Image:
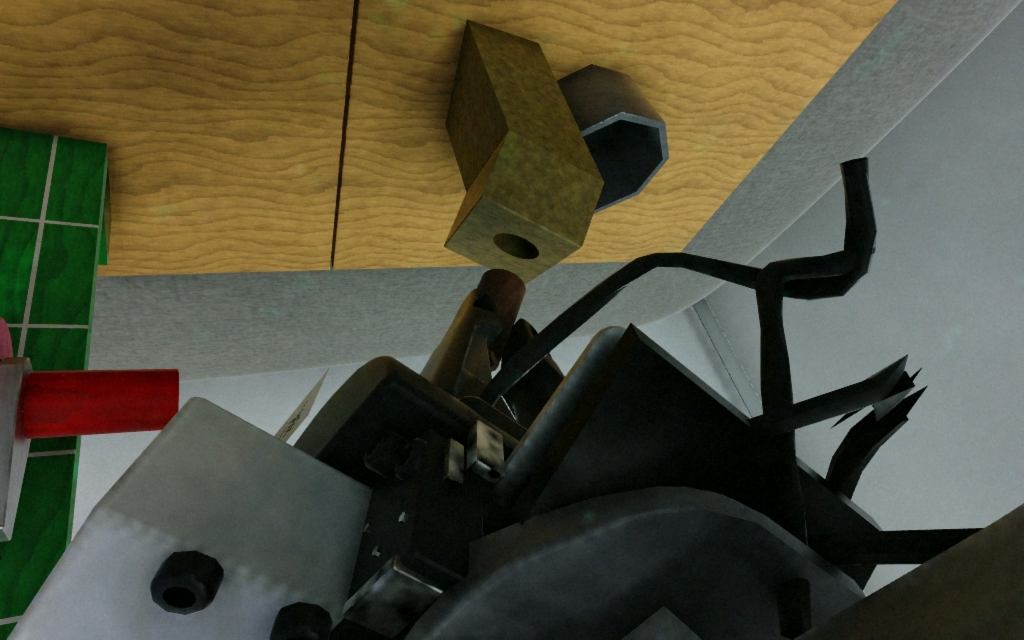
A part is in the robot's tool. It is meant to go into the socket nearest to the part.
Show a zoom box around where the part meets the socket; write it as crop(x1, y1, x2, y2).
crop(450, 190, 610, 350)
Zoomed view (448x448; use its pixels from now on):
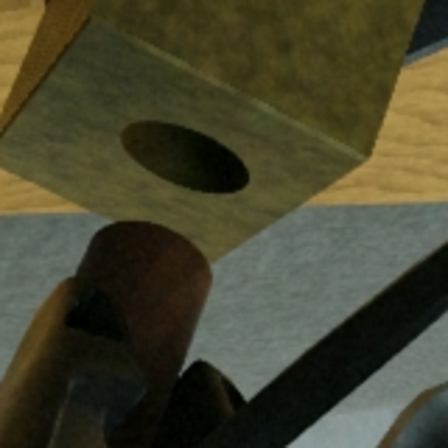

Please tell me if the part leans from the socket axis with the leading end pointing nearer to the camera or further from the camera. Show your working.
If it were straight, the part would be seen about 70° from end-on
It's seen about 49° from end-on
Its rear end leans 70 - 49 = 21° nearer to the camera, so its leading end points further from the camera
Answer: Further

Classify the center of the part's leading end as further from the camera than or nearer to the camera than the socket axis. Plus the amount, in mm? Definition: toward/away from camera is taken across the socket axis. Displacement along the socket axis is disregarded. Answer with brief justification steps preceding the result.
Leading end at (150, 266), socket at (184, 158)
Gap along the axis ≈ 16.6 mm
Pushed straight in, it lands at (197, 143)
Its miss has a component of 19.1 px nearer to the camera
Scale that way ≈ 3.55 px/mm
Offset = 19.1 / 3.55 = 5.4 mm
Answer: Nearer, 5.4 mm

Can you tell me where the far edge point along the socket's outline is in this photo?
(175, 184)

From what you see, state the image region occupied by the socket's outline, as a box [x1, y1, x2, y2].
[121, 121, 249, 193]

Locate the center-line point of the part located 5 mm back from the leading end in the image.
(137, 297)

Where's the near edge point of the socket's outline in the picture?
(195, 130)

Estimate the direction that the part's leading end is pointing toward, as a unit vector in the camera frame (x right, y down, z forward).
[0.28, -0.74, 0.61]

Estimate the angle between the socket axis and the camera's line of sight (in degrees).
65°

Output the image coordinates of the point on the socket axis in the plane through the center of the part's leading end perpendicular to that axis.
(138, 279)

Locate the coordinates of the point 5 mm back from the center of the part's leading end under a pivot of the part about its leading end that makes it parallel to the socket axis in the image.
(135, 305)
